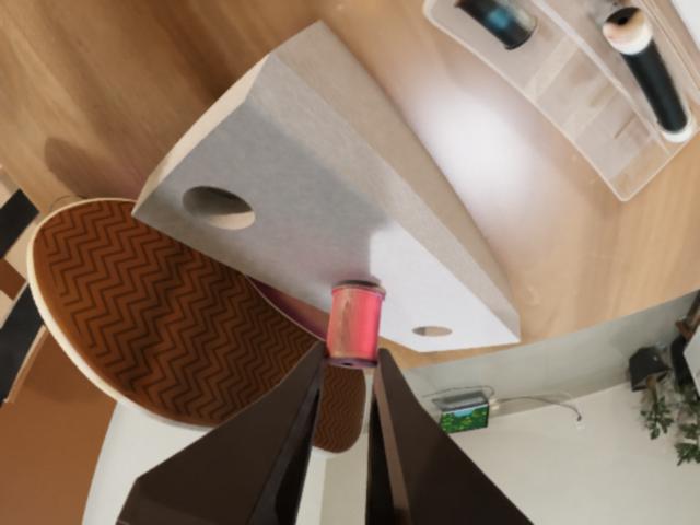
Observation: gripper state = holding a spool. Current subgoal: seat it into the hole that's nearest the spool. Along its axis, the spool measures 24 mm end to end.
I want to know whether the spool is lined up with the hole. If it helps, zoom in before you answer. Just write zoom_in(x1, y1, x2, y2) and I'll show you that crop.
zoom_in(300, 230, 470, 400)
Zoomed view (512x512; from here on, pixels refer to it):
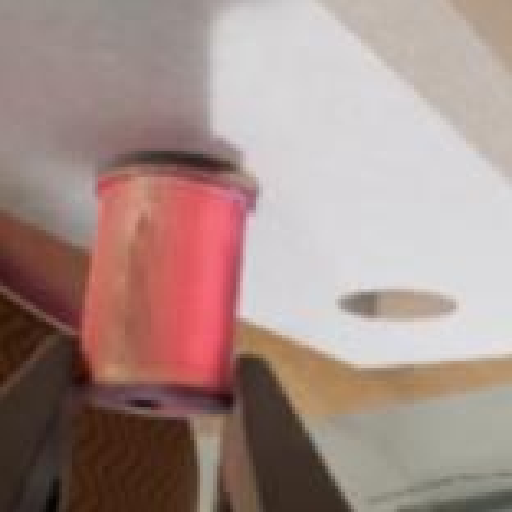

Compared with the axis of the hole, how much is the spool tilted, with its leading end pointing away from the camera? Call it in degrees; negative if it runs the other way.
-1

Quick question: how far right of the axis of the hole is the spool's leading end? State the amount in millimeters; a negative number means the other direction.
0

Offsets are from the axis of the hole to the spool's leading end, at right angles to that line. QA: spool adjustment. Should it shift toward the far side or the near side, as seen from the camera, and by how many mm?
Far side, 8 mm

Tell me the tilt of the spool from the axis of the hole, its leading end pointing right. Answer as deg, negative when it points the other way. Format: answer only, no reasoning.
+1

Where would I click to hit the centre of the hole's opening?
(177, 183)

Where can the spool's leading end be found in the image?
(176, 191)

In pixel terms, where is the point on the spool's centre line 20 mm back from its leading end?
(155, 368)

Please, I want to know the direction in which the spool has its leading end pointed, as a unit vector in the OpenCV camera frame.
[0.12, -0.90, 0.42]

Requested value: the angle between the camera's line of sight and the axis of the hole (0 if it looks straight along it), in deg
69 degrees

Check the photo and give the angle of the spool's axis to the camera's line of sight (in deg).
70 degrees

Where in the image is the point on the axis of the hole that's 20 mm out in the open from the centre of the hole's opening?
(159, 347)

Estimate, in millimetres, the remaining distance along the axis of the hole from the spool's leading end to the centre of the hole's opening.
4 mm

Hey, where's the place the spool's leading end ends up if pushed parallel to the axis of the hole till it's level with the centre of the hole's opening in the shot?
(180, 159)
